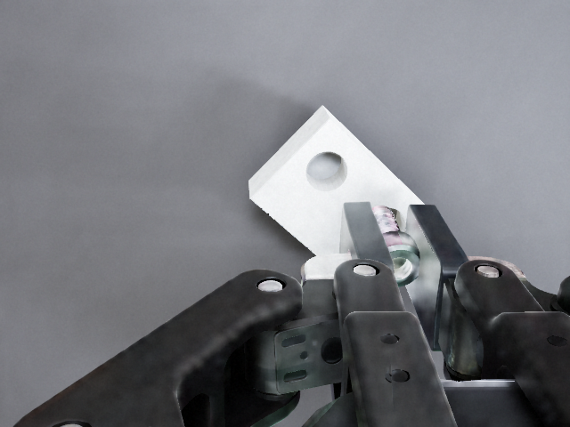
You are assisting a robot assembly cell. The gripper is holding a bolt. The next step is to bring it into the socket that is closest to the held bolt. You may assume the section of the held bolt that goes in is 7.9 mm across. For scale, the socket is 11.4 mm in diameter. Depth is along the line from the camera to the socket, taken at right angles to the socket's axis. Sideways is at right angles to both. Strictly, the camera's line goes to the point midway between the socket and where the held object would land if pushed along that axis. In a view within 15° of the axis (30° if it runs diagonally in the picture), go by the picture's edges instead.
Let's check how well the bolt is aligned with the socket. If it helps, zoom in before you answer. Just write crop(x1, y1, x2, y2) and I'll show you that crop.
crop(290, 140, 460, 310)
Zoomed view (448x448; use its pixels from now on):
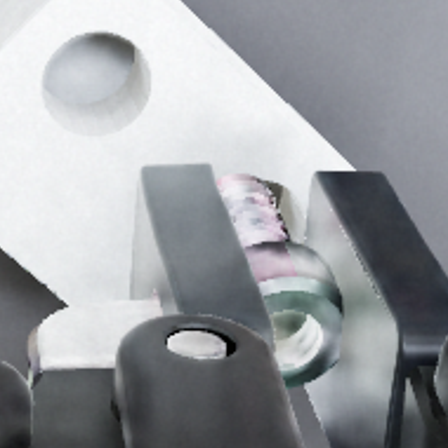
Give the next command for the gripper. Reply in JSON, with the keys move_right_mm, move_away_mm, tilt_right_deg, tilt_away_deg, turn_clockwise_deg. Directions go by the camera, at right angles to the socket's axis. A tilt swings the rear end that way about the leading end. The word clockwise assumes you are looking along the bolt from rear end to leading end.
{"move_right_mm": 0.5, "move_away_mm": 6.0, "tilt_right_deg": 5, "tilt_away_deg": -7, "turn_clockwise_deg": 0}
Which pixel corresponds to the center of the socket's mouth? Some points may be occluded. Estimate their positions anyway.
[253, 229]
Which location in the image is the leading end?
[235, 206]
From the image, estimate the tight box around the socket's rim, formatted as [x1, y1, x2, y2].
[200, 179, 306, 277]
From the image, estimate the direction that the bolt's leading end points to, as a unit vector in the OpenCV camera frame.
[-0.06, -0.52, 0.85]
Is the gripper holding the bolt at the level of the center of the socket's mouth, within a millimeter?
no
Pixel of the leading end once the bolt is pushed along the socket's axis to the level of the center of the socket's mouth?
[224, 187]
